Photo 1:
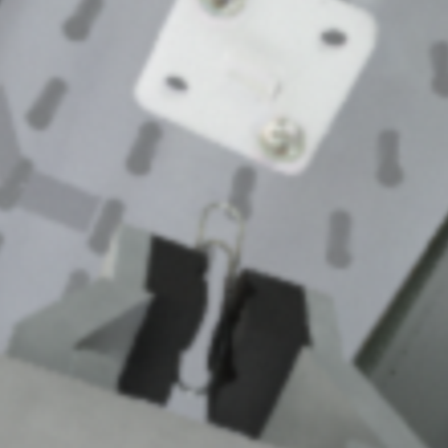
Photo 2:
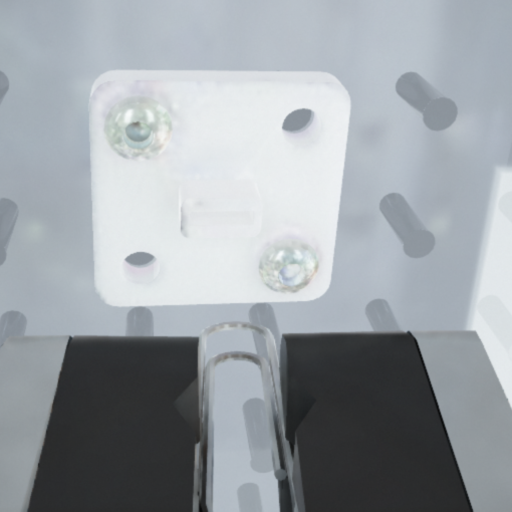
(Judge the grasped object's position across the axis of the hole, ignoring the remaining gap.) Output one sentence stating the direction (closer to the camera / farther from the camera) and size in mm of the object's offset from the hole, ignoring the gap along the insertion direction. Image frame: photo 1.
The object is 6.1 mm farther from the camera.
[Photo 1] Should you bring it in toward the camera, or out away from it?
In toward the camera
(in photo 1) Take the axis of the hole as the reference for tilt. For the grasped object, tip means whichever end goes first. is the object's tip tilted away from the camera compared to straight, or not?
no
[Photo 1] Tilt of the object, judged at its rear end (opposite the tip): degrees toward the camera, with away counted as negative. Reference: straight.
-17°
